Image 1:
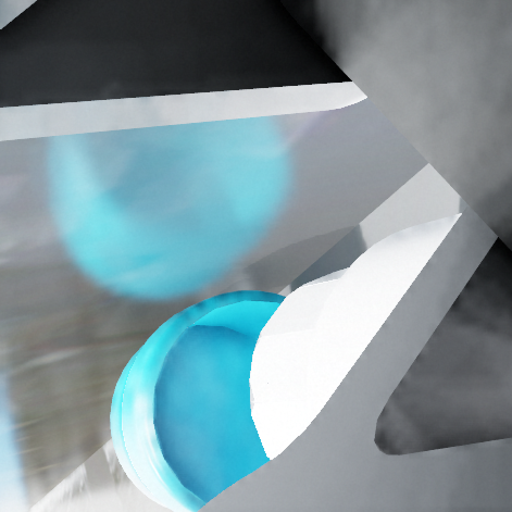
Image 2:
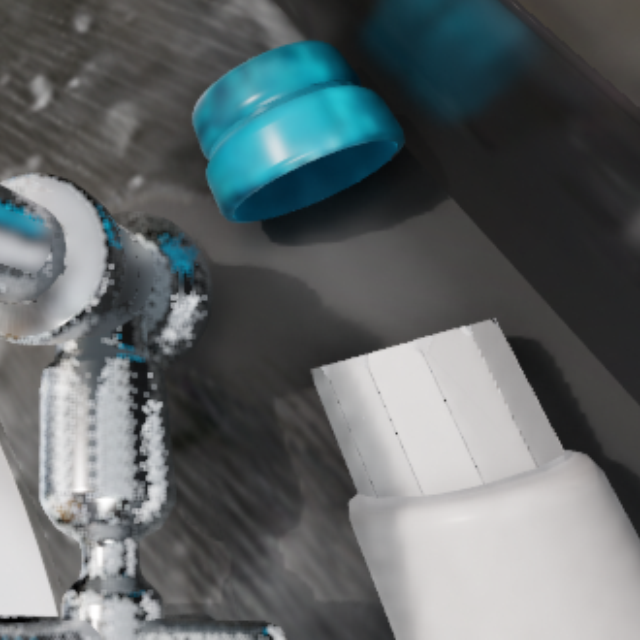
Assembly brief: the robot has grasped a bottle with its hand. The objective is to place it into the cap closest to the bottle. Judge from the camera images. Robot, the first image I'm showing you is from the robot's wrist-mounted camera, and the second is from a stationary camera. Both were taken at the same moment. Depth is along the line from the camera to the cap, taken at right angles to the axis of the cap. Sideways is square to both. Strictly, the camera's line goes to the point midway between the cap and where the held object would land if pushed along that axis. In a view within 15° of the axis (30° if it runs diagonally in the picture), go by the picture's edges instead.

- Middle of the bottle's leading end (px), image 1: [357, 384]
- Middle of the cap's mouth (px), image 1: [258, 405]
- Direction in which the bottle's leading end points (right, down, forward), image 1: [-0.60, 0.15, 0.79]
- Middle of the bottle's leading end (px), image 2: [398, 344]
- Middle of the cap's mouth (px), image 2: [312, 183]
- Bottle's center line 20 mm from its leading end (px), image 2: [449, 456]
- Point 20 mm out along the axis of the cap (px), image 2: [359, 272]
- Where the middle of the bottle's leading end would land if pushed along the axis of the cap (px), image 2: [313, 183]
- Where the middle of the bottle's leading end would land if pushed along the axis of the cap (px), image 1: [260, 404]
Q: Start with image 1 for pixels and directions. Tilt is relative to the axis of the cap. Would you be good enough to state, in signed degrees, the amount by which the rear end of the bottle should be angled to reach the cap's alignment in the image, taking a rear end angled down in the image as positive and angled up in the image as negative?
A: -3.3°
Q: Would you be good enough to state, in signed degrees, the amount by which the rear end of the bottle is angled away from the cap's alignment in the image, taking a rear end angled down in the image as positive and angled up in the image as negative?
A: +3.3°
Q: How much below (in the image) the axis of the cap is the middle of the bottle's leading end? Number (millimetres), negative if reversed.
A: -0.2
